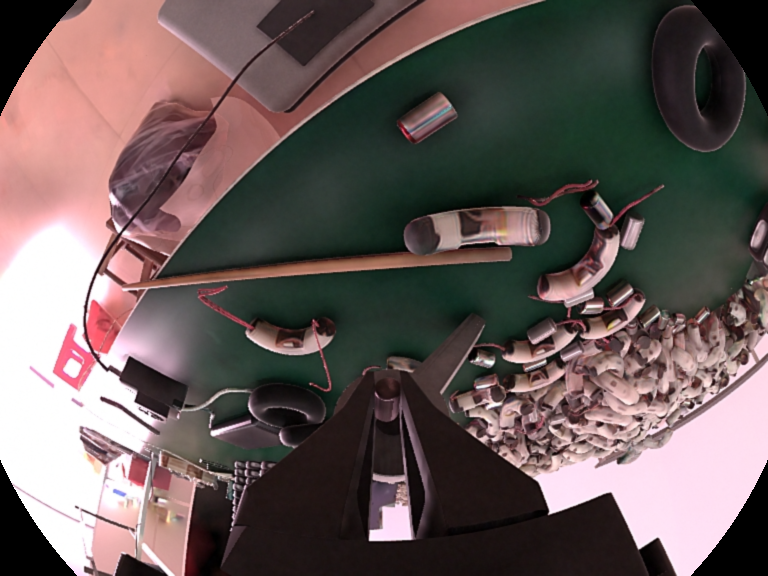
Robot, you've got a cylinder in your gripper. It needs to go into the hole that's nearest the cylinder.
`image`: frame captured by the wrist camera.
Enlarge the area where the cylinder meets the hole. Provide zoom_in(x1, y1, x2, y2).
zoom_in(330, 350, 430, 450)
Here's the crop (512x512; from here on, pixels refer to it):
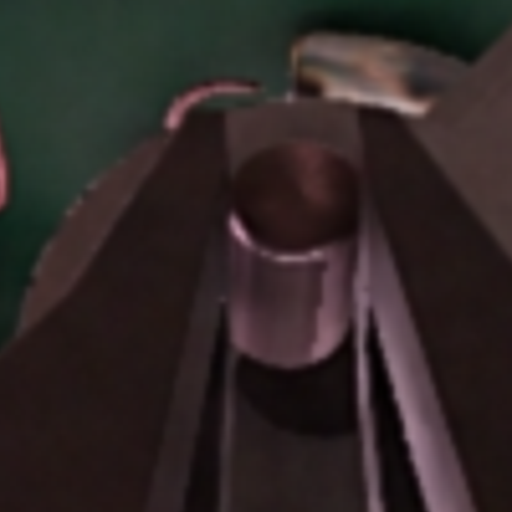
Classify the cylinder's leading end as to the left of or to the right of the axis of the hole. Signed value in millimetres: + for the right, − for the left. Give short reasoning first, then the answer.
Leading end at (286, 314), hole at (321, 353)
Gap along the axis ≈ 3.3 mm
Pushed straight in, it lands at (284, 327)
Its miss has a component of 41.4 px to the left
Scale that way ≈ 11.56 px/mm
Offset = 41.4 / 11.56 = 3.6 mm
So: -3.6
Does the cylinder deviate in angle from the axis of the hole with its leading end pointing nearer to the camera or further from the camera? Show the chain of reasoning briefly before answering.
If it were straight, the cylinder would be seen about 21° from end-on
It's seen about 30° from end-on
Its back end leans 30 - 21 = 9° further from the camera, so its leading end points nearer to the camera
So: nearer
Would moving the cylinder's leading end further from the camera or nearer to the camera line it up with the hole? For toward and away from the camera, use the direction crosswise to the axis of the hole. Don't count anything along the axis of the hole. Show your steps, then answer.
Leading end at (286, 314), hole at (321, 353)
Gap along the axis ≈ 3.3 mm
Pushed straight in, it lands at (284, 327)
Its miss has a component of 19.6 px further from the camera
Scale that way ≈ 10.53 px/mm
Offset = 19.6 / 10.53 = 1.9 mm
So: nearer
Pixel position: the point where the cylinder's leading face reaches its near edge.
(275, 368)
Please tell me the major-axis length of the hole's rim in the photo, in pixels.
180
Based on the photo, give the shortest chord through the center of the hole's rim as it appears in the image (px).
163
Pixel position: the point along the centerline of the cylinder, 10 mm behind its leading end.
(292, 253)
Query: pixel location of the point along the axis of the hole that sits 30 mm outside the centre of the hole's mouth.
(352, 212)
